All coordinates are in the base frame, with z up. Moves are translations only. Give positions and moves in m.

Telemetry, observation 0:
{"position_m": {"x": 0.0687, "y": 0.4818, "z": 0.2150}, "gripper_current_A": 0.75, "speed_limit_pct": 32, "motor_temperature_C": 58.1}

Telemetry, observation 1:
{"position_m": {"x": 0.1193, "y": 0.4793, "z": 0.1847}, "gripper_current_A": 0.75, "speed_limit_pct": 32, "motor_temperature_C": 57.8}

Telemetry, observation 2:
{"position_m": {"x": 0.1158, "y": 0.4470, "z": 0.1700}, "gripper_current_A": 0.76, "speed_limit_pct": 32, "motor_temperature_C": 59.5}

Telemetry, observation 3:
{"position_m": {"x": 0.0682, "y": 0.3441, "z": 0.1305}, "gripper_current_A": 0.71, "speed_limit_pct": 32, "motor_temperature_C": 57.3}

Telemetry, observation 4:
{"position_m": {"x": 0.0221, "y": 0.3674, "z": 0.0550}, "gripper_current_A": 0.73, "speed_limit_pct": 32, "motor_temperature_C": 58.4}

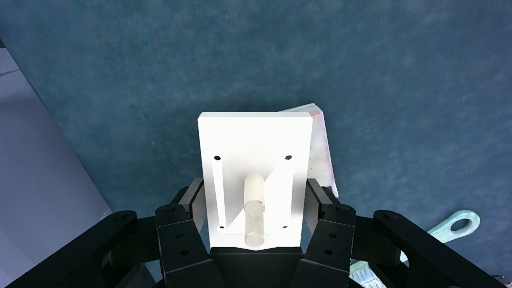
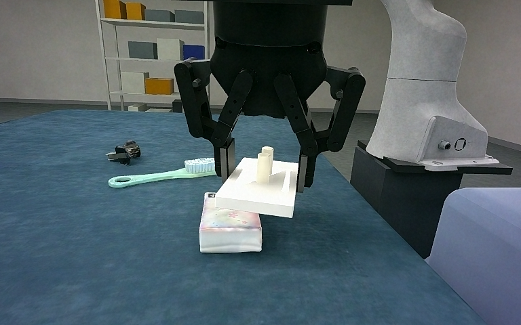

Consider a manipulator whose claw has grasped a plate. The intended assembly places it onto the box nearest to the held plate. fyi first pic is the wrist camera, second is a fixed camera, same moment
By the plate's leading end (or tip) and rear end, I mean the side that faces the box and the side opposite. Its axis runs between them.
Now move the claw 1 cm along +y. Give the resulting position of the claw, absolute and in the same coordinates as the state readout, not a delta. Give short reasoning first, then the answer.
Now at {"x": 0.0221, "y": 0.3674, "z": 0.0550}
Move by {"x": 0.0000, "y": 0.0100, "z": 0.0000}
x: 0.0221 + 0.0000 = 0.0221
y: 0.3674 + 0.0100 = 0.3774
z: 0.0550 + 0.0000 = 0.0550
Answer: {"x": 0.0221, "y": 0.3774, "z": 0.0550}
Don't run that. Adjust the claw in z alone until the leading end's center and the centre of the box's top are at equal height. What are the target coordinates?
{"x": 0.0221, "y": 0.3674, "z": 0.0302}
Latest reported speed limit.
32%
